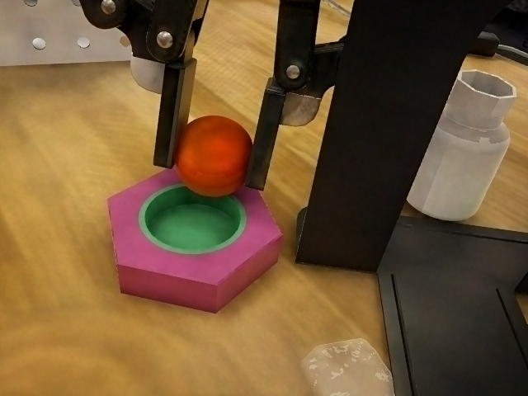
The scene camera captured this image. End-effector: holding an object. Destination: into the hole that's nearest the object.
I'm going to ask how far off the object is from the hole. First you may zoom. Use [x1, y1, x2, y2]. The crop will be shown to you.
[100, 90, 330, 320]
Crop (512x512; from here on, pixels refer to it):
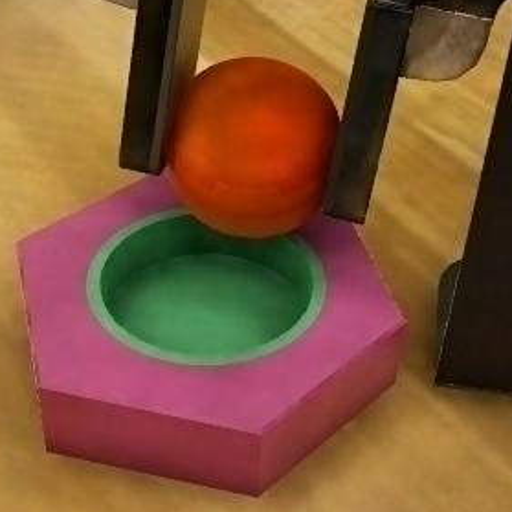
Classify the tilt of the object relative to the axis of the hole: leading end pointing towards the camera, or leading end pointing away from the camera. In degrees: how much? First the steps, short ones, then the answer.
If it were straight, the object would be seen about 55° from end-on
It's seen about 29° from end-on
Its tail end leans 55 - 29 = 26° towards the camera, so its leading end points away from the camera
Final answer: away, 26°
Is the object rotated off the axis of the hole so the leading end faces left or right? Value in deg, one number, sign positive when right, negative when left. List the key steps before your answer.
Leading end at x=254, y=162
10 mm back along its center line: x=254, y=133
If it were straight, that would be at x=257, y=114
The difference has a component of 2.5 px left
At about 6.0 px/mm, that's 2.5 / 6.0 = 0.4 mm
Its tail end leans asin(0.4 / 10) = 2° that way, so its leading end points right
Final answer: 2
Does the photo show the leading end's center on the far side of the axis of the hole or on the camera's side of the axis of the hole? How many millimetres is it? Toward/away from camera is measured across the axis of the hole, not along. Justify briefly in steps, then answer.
Leading end at x=254, y=162, hole at x=208, y=278
Gap along the axis ≈ 11.1 mm
Pushed straight in, it lands at x=252, y=212
Its miss has a component of 67.3 px away from the camera
Scale that way ≈ 3.67 px/mm
Offset = 67.3 / 3.67 = 18.3 mm
Final answer: far side, 18.3 mm
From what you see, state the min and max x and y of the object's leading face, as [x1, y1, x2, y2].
[169, 91, 338, 239]
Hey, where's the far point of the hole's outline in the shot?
x=212, y=213
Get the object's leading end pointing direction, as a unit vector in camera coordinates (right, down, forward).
[-0.09, 0.41, 0.91]
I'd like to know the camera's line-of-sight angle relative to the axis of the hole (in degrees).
48°
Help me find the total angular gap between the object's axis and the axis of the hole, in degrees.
26°
